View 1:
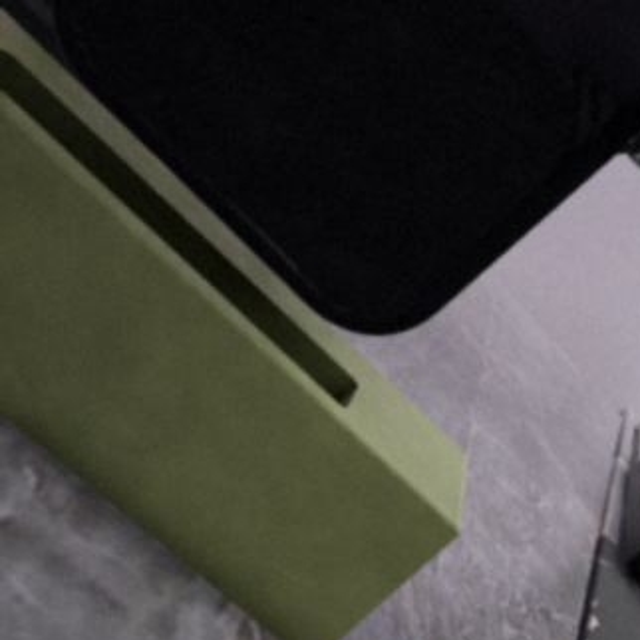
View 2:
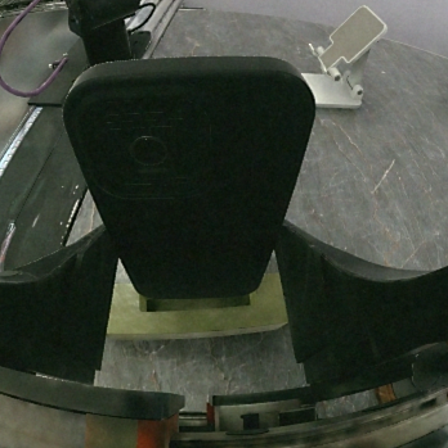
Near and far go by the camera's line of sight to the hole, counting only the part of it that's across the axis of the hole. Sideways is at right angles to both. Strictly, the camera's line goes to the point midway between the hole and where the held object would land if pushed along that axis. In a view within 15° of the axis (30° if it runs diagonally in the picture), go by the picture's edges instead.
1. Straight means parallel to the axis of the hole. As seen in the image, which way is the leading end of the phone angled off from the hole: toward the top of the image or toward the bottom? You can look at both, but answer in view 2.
bottom
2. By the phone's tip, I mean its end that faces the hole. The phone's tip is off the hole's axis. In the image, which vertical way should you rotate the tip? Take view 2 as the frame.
Up
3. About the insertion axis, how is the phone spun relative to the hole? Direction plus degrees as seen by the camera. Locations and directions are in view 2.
CW 2.2°
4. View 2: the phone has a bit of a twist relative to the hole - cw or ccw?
cw
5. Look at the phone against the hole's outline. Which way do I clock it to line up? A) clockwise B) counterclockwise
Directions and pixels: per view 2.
B
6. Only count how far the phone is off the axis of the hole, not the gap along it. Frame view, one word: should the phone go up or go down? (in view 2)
down
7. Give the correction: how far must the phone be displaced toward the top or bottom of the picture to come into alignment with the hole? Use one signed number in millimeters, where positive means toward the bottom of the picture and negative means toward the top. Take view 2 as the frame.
+3 mm
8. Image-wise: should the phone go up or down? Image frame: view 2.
Down
